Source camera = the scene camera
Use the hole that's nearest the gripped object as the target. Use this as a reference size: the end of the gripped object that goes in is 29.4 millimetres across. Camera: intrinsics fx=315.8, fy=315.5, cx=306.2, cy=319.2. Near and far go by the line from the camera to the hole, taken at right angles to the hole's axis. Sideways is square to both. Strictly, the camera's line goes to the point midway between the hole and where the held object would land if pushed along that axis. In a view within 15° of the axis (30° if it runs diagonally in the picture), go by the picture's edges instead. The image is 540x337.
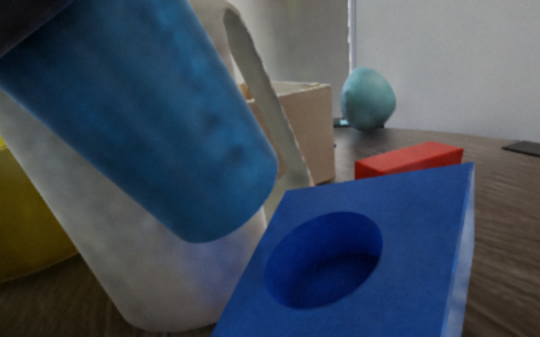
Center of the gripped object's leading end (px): (223, 191)
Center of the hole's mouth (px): (319, 256)
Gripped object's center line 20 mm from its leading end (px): (154, 109)
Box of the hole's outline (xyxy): [264, 211, 382, 308]
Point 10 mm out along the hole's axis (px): (303, 227)
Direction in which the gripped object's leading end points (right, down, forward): [0.40, 0.39, 0.83]
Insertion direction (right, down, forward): [0.40, 0.52, 0.75]
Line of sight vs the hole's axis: 49.2°
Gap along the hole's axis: 0.0224 m
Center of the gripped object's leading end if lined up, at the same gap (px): (279, 183)
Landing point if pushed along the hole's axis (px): (270, 256)
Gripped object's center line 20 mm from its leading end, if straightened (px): (157, 101)
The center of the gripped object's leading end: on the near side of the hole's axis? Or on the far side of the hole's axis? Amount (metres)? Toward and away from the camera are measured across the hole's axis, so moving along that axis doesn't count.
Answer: 0.0114 m to the far side
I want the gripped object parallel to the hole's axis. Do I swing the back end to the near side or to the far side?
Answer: Far side
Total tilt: 8.4°
